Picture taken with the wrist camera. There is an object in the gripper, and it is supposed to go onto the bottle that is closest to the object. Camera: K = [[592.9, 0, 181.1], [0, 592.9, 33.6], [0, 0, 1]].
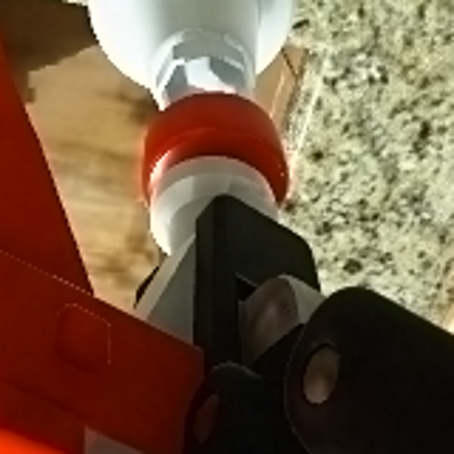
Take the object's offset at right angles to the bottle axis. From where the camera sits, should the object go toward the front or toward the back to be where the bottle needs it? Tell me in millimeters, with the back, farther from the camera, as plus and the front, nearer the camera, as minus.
-4.7 mm

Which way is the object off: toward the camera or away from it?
Away from the camera, 4.7 mm.
